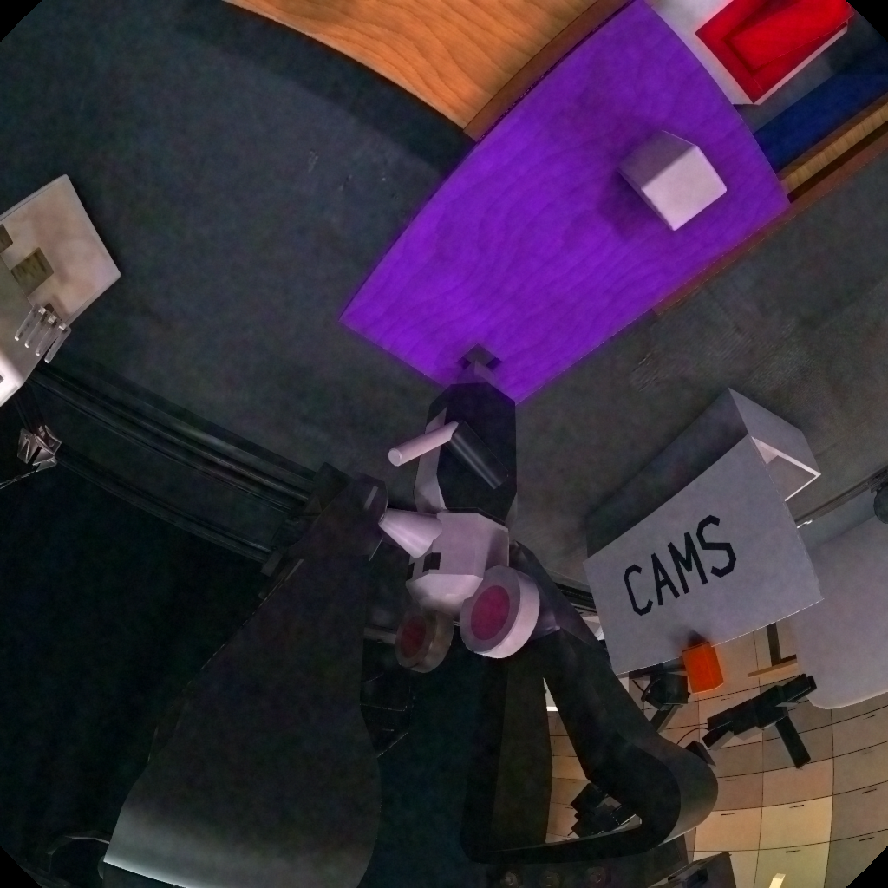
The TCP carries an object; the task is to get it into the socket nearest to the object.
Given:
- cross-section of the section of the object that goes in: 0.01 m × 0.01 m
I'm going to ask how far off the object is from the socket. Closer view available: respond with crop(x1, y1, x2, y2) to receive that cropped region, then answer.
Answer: crop(410, 310, 550, 450)
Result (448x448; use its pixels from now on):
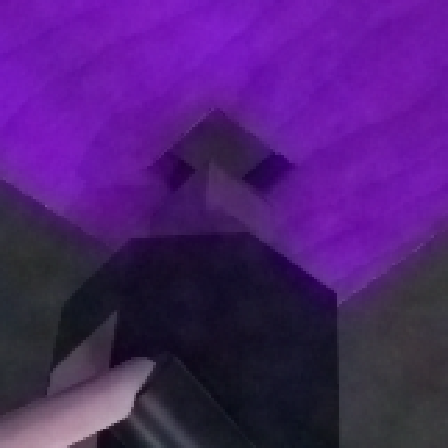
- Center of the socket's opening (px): (219, 169)
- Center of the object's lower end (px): (215, 193)
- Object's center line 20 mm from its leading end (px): (206, 311)
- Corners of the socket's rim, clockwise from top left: (145, 170), (214, 109), (294, 168), (224, 224)
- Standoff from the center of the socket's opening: 2 mm

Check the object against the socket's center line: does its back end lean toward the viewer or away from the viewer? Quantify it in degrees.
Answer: 4 degrees toward

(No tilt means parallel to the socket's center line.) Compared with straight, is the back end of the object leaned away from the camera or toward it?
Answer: Toward the camera

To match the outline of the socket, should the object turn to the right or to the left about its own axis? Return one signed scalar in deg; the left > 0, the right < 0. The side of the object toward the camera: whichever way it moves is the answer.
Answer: -2

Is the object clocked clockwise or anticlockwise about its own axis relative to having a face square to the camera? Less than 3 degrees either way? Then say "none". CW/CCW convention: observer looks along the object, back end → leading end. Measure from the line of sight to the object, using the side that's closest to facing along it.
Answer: Clockwise

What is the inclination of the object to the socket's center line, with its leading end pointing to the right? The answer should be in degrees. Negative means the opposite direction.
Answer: 0

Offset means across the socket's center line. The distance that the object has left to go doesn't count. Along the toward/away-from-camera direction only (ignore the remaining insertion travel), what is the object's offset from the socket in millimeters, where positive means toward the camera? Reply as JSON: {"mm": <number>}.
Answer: {"mm": -2}

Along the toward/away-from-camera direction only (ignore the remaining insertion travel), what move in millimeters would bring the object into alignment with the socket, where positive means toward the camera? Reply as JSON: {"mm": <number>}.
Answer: {"mm": 2}

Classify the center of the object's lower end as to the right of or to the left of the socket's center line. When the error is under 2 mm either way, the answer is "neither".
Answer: neither
